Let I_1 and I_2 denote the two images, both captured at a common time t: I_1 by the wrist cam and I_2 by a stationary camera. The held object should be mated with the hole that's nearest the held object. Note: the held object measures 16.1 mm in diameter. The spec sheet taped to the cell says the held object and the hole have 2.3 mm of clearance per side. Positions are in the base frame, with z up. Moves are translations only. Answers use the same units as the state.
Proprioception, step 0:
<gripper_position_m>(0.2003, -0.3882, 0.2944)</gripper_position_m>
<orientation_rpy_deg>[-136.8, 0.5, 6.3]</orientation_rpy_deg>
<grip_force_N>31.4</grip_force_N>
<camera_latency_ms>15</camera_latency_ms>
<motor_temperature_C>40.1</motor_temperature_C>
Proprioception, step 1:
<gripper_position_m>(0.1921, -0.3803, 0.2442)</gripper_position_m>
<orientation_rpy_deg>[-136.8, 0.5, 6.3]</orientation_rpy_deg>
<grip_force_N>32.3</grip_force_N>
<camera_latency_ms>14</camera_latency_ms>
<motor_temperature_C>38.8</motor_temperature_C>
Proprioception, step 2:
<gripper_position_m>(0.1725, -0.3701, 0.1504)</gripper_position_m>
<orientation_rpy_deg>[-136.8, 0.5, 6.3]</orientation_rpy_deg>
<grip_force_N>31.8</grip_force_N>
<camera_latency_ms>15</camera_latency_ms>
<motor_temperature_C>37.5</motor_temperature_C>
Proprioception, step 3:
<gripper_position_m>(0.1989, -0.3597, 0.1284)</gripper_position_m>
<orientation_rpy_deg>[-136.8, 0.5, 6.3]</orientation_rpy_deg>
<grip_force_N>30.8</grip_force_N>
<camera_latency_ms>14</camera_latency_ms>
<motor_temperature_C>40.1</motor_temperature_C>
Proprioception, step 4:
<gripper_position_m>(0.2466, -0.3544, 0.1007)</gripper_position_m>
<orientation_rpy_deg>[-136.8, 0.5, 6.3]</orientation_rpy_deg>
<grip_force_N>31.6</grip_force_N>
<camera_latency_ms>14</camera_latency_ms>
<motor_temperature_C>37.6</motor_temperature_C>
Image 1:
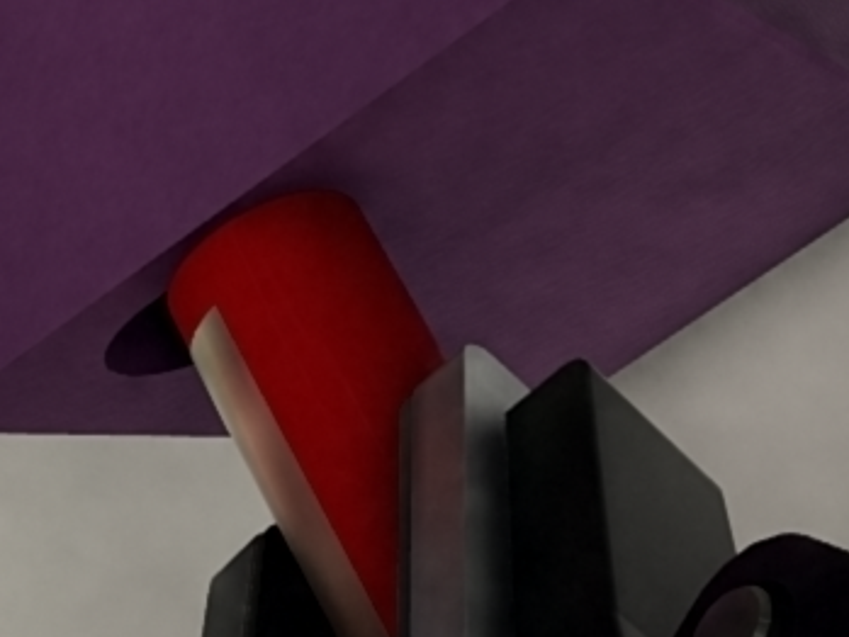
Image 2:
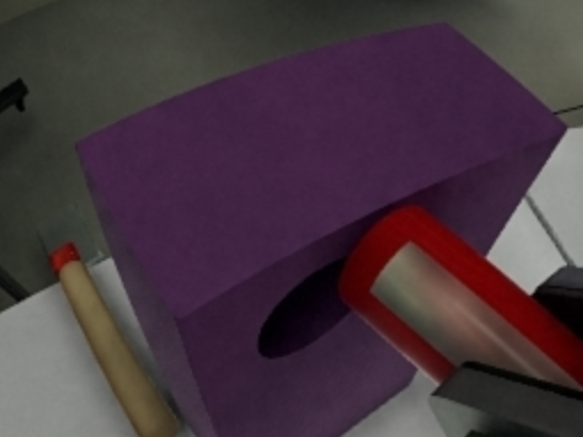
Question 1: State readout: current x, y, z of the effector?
(0.2466, -0.3544, 0.1007)
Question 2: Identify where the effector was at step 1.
(0.1921, -0.3803, 0.2442)
